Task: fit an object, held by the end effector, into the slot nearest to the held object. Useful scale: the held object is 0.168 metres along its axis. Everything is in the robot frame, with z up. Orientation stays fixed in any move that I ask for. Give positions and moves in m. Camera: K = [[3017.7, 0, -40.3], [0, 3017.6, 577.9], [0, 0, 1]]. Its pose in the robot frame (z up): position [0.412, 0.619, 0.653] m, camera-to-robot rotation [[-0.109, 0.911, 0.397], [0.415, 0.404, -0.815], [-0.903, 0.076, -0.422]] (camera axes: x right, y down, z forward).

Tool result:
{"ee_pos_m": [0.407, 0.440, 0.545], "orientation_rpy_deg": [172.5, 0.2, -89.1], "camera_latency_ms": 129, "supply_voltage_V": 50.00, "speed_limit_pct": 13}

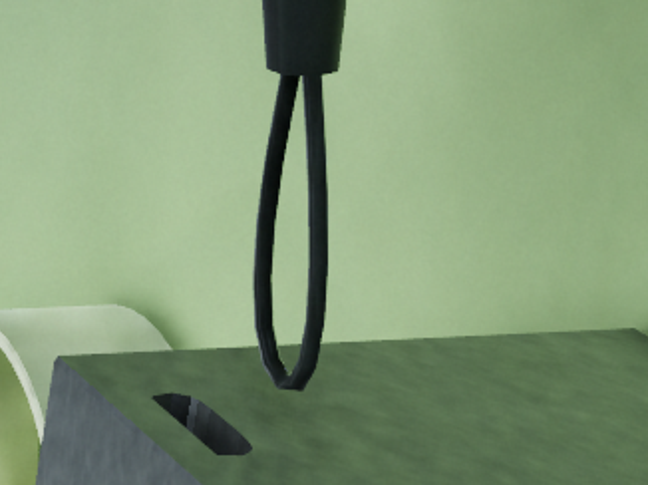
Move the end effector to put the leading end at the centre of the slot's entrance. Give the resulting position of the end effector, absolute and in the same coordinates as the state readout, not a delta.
[0.410, 0.439, 0.551]
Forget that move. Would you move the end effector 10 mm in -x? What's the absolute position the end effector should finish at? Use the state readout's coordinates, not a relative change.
[0.397, 0.440, 0.545]
